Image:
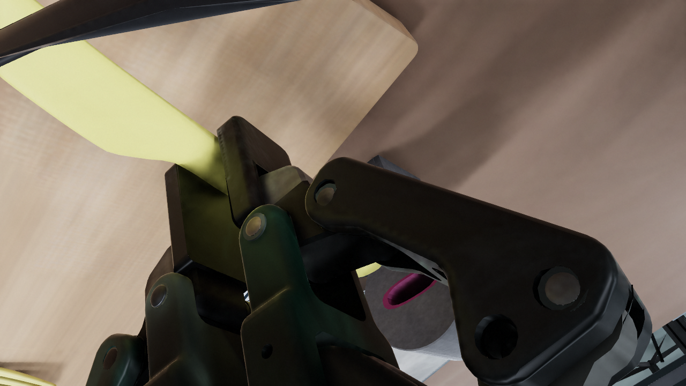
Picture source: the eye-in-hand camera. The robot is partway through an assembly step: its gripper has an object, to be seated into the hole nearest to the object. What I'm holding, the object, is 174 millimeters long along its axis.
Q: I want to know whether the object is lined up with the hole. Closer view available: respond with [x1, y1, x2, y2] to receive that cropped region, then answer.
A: [330, 220, 450, 340]
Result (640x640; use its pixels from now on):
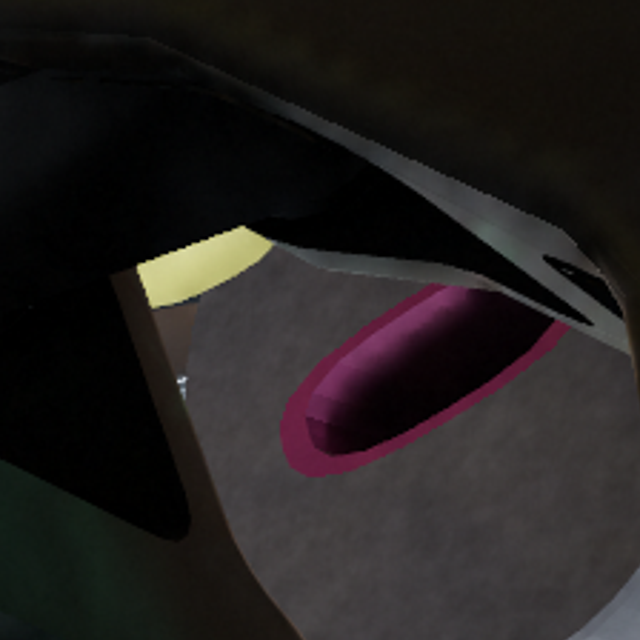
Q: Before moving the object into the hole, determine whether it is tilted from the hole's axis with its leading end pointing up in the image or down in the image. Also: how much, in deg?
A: down, 9.8°
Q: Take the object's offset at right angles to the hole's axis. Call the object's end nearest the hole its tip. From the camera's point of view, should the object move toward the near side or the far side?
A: Toward the near side.
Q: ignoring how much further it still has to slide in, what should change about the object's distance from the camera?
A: make it closer
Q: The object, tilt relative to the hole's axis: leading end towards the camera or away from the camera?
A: away
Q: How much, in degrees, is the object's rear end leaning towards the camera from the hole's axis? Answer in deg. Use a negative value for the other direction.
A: 5.6
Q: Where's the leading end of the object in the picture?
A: [222, 268]
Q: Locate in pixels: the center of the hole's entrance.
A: [431, 356]
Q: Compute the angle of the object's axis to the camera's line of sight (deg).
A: 38.1°
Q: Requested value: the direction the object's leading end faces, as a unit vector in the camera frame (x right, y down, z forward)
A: [0.55, 0.46, 0.70]
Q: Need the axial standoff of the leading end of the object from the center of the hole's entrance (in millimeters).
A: 22.2 mm
